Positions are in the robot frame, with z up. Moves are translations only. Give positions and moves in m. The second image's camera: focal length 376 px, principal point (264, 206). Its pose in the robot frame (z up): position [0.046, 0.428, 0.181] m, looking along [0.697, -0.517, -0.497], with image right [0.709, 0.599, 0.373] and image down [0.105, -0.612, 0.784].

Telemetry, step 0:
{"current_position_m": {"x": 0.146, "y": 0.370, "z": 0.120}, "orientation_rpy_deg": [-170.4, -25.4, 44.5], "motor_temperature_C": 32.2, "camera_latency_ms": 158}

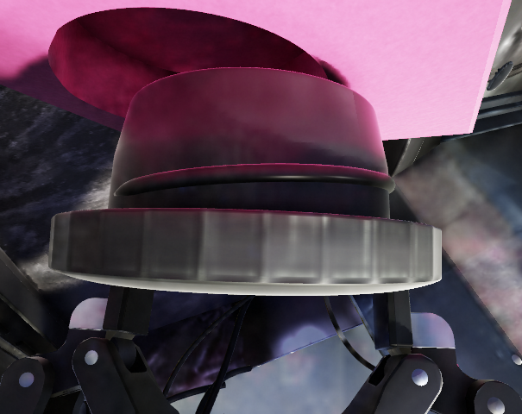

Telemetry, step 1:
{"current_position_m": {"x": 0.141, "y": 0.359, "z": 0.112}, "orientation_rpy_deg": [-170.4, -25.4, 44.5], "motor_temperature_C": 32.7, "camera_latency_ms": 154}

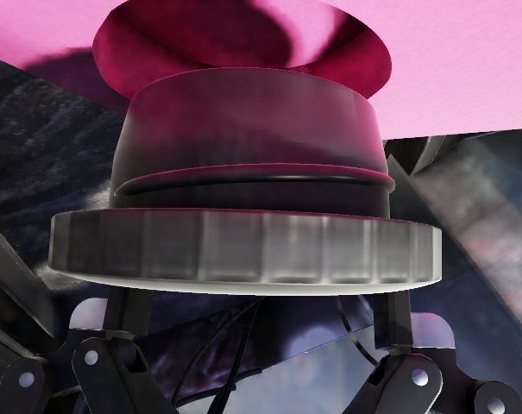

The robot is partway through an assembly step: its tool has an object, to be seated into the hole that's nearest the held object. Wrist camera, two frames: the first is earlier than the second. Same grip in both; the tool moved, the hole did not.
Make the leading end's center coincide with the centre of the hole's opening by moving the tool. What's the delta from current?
{"x": -0.006, "y": 0.006, "z": -0.006}
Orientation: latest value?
[-170.4, -25.4, 44.5]
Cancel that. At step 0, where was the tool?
{"x": 0.146, "y": 0.370, "z": 0.120}
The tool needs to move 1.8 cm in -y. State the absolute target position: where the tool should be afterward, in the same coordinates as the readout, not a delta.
{"x": 0.141, "y": 0.341, "z": 0.112}
